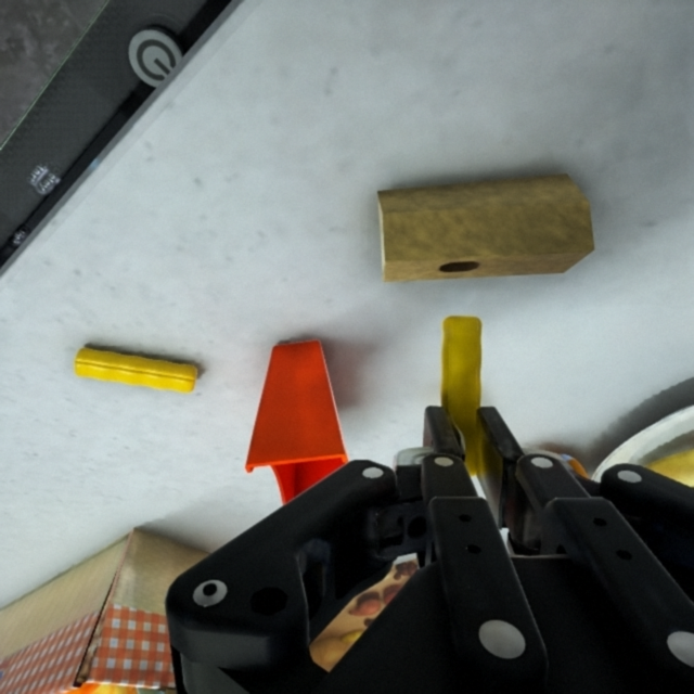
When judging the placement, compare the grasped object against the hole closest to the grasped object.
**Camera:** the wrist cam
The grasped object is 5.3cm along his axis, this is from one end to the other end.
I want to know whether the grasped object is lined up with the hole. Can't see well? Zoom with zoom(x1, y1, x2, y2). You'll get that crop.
zoom(300, 180, 580, 460)
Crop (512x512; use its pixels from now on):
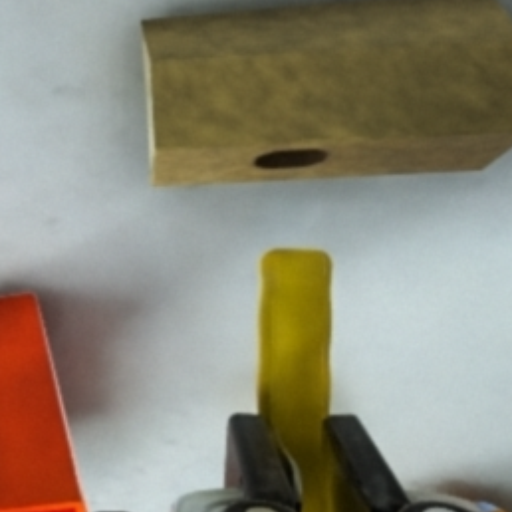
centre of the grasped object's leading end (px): (295, 249)
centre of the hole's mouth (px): (290, 159)
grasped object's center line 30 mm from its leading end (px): (292, 412)
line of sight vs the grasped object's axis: 85°
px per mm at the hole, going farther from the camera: 1.5
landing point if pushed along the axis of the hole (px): (287, 146)
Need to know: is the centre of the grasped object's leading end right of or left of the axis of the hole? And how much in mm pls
0 mm
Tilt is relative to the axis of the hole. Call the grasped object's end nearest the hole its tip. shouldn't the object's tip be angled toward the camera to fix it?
no
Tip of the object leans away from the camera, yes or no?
No
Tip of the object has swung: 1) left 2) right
2
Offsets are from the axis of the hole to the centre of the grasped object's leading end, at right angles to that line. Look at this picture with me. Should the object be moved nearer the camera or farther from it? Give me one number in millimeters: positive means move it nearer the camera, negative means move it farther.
-8 mm
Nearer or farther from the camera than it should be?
nearer
